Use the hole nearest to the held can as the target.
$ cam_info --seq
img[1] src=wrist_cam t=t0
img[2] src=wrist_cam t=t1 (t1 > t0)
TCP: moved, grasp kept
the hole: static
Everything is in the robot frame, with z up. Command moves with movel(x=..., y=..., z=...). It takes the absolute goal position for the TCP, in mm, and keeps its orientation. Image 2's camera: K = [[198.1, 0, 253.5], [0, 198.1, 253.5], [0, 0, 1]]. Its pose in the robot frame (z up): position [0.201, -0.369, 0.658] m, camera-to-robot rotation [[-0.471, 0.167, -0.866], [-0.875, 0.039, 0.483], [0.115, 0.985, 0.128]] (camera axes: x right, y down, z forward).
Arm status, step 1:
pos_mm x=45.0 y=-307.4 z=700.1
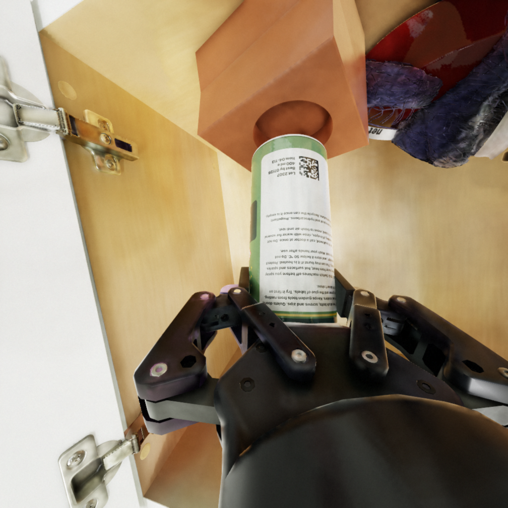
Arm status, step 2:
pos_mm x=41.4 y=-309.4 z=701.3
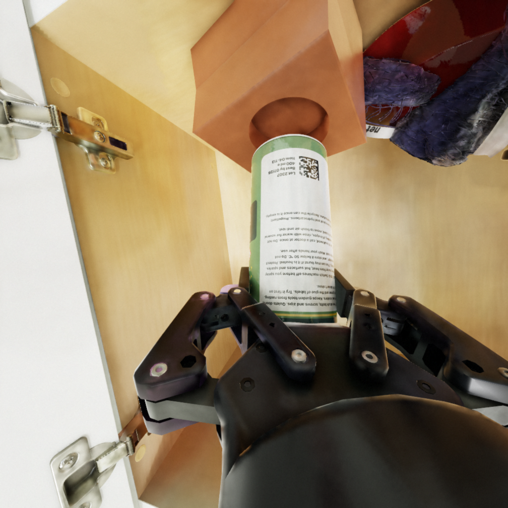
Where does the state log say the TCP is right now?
x=41.4 y=-309.4 z=701.3
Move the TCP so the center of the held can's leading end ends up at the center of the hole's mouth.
movel(x=42.4, y=-311.6, z=679.0)
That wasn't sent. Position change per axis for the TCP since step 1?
x=-3.6 y=-2.0 z=1.2
